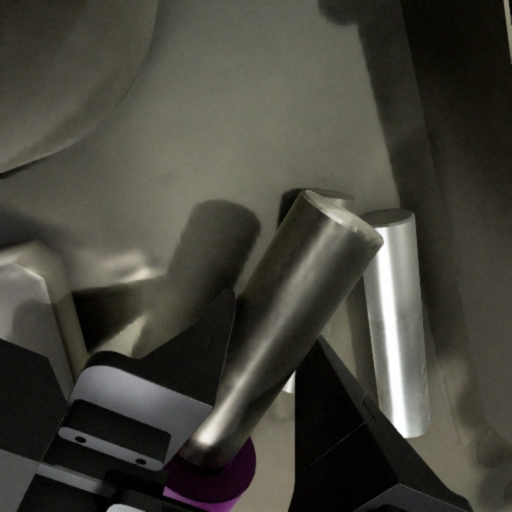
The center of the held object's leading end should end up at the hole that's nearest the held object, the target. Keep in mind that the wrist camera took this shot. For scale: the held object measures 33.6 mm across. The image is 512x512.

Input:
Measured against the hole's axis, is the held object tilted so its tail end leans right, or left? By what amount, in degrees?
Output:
0°

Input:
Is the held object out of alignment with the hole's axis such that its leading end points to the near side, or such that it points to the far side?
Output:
Near side

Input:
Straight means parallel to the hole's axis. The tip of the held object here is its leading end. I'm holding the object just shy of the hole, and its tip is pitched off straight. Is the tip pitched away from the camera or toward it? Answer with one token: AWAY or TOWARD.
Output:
TOWARD

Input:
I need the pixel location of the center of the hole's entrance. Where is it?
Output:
x=199, y=438

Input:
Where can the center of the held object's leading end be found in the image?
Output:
x=200, y=435

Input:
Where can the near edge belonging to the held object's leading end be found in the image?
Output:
x=183, y=461

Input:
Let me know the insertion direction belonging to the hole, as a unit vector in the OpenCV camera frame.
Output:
[-0.47, 0.81, 0.35]

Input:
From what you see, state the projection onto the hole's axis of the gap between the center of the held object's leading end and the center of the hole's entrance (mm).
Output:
1.2

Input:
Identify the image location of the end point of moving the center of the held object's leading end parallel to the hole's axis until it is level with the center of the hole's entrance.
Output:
x=198, y=437

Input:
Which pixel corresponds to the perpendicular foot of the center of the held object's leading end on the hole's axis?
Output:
x=200, y=436
